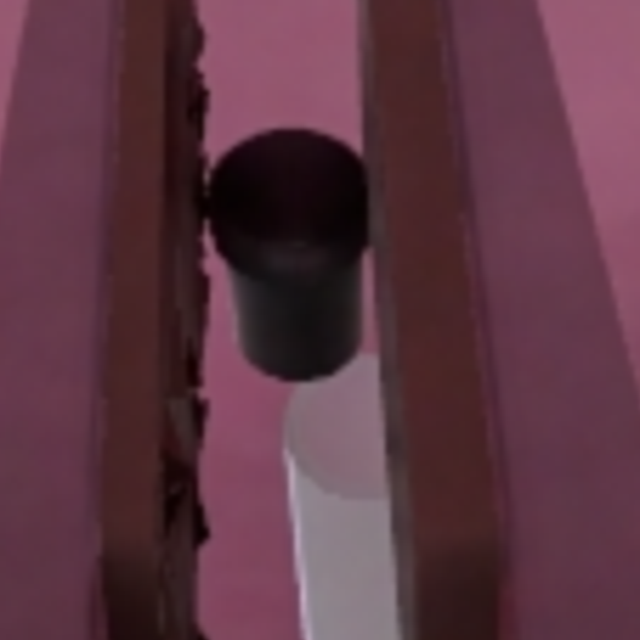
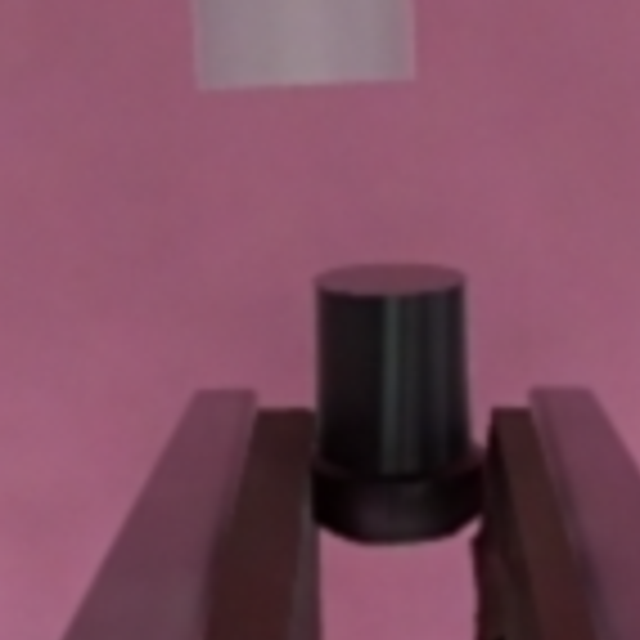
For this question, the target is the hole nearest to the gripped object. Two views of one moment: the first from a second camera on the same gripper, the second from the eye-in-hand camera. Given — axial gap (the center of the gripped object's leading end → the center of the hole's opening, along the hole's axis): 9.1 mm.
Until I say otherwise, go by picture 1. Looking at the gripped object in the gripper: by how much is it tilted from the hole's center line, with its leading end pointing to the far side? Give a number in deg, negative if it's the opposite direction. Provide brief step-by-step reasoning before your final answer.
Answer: Leading end at (300, 329)
10 mm back along its center line: (290, 202)
If it were straight, that would be at (288, 212)
The difference has a component of 9.8 px to the far side
At about 15.41 px/mm, that's 9.8 / 15.41 = 0.6 mm
Its back end leans asin(0.6 / 10) = 3° that way, so its leading end points to the near side
=> -3
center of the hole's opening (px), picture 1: (368, 426)
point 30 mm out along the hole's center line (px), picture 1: (342, 68)
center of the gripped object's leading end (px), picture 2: (389, 277)
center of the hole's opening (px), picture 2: (305, 83)
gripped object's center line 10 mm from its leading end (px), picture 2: (395, 482)
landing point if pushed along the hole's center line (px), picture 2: (380, 80)
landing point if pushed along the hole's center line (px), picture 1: (309, 426)
